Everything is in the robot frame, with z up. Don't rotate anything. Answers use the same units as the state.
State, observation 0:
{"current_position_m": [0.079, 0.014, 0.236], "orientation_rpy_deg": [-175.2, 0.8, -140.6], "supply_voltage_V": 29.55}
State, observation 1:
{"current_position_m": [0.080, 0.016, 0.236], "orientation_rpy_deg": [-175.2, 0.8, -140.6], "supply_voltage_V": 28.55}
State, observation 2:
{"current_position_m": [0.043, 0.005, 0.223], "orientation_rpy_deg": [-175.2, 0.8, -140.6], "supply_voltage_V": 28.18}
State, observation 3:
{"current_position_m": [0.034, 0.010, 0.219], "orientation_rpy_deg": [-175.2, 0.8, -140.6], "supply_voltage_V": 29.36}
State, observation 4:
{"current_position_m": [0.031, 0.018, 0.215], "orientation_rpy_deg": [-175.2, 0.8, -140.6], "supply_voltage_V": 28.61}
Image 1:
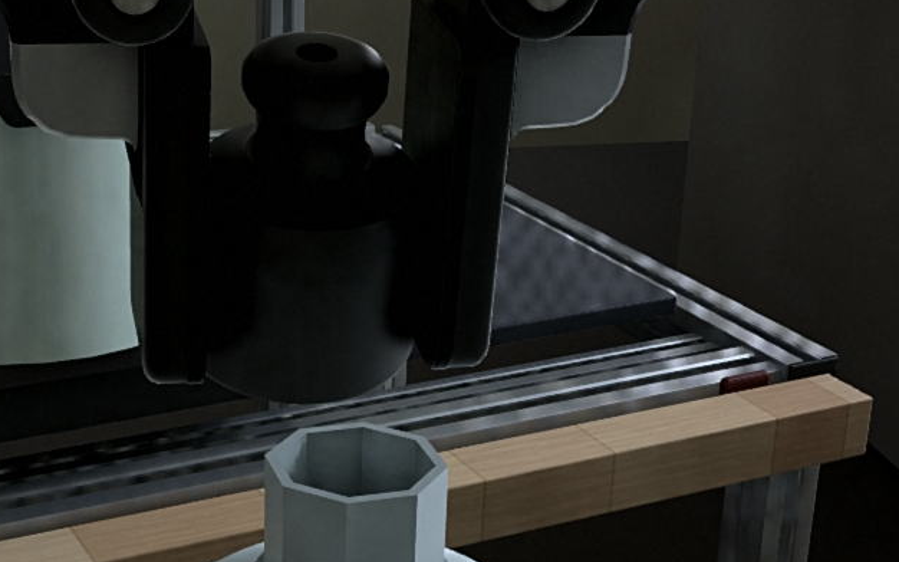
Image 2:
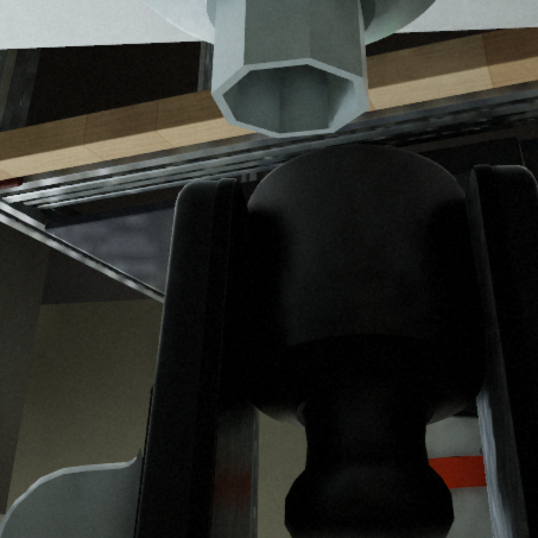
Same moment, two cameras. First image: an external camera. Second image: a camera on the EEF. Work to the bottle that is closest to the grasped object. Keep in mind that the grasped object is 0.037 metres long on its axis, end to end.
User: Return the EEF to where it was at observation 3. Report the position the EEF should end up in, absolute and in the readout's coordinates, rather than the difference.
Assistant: [0.034, 0.010, 0.219]

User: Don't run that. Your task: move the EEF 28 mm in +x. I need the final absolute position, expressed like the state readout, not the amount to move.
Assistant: [0.059, 0.018, 0.215]
